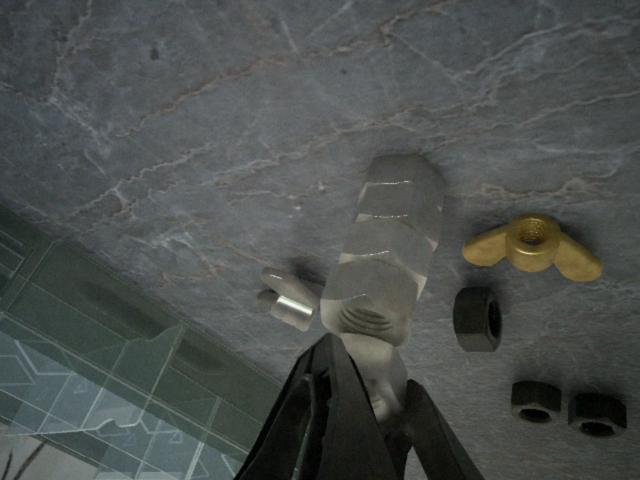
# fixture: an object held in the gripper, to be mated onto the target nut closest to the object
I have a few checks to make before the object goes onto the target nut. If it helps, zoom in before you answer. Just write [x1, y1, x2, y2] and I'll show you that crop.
[280, 240, 470, 430]
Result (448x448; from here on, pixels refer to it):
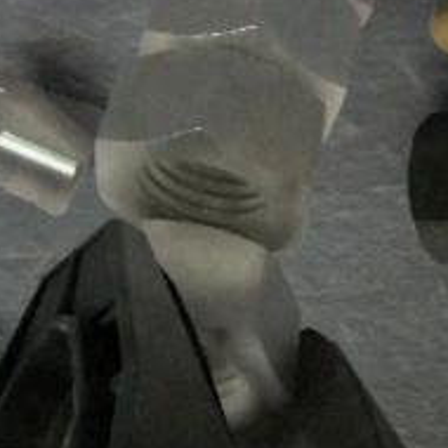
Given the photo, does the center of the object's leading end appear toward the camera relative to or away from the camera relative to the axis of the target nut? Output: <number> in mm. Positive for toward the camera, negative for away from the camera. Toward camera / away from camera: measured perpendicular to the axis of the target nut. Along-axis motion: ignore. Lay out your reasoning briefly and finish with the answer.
Leading end at [188, 280], target nut at [198, 204]
Gap along the axis ≈ 3.7 mm
Pushed straight on, it lands at [195, 252]
Its miss has a component of 46.7 px away from the camera
Scale that way ≈ 4.07 px/mm
Offset = 46.7 / 4.07 = 11.5 mm
So: -11.5
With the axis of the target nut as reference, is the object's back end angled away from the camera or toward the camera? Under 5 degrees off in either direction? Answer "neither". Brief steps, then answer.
Leading end at [188, 280]
10 mm back along its center line: [175, 356]
If it were straight, that would be at [167, 360]
The difference has a component of 4.8 px toward the camera
At about 3.48 px/mm, that's 4.8 / 3.48 = 1.4 mm
Its back end leans asin(1.4 / 10) = 8° that way, so its leading end points away from the camera
So: toward
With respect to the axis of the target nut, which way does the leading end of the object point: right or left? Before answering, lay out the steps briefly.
Leading end at [188, 280]
10 mm back along its center line: [175, 356]
If it were straight, that would be at [167, 360]
The difference has a component of 6.3 px right
At about 9.1 px/mm, that's 6.3 / 9.1 = 0.7 mm
Its back end leans asin(0.7 / 10) = 4° that way, so its leading end points left
So: left
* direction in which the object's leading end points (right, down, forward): [0.19, -0.70, 0.69]
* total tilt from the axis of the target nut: 9 degrees
